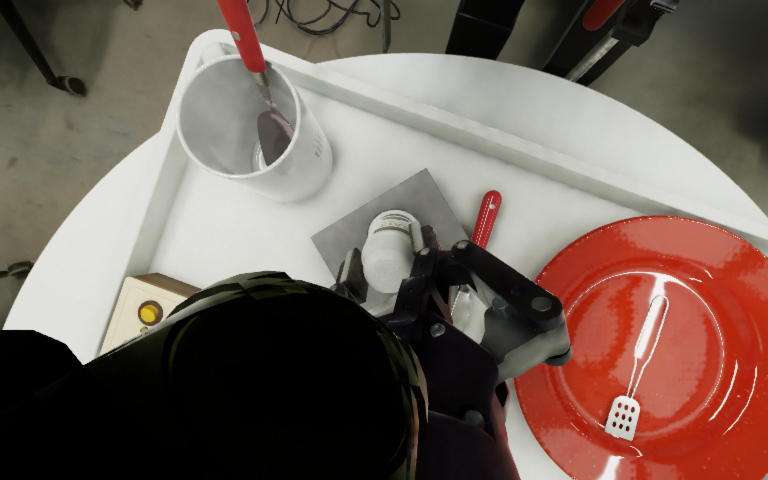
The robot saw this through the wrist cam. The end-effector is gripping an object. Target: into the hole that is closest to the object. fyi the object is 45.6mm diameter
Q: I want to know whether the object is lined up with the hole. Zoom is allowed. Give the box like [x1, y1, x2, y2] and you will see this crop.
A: [340, 180, 460, 300]
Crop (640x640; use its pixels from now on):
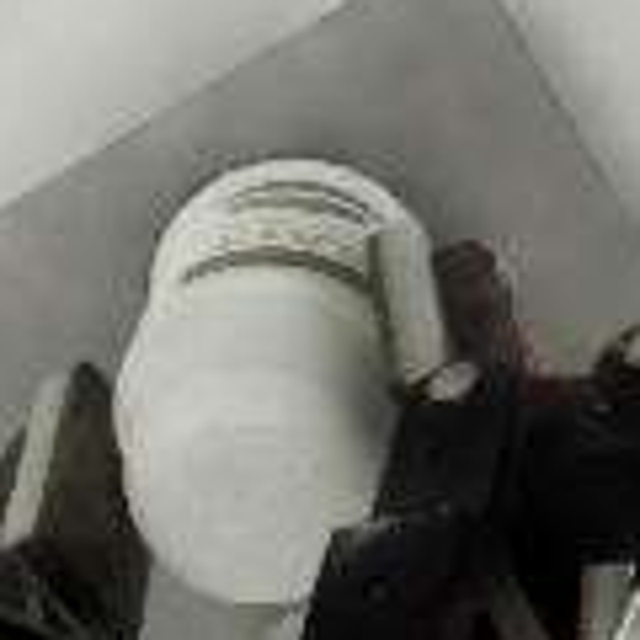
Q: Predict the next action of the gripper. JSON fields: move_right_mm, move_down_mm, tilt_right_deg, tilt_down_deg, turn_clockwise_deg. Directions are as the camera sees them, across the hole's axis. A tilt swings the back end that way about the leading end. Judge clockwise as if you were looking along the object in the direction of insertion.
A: {"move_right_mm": -0.6, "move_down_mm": -0.6, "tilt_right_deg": 5, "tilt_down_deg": -19, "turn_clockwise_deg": 0}
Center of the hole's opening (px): (290, 298)
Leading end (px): (295, 301)
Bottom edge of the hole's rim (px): (290, 446)
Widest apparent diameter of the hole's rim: 296 px
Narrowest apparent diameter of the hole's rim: 293 px
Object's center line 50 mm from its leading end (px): (266, 430)
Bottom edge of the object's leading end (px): (298, 436)
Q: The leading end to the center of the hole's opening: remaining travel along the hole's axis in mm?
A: Hard to tell from nearly end-on: roughly 0 to 24 mm. A side view would settle it.
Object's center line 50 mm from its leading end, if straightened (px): (301, 298)
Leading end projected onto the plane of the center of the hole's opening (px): (294, 302)
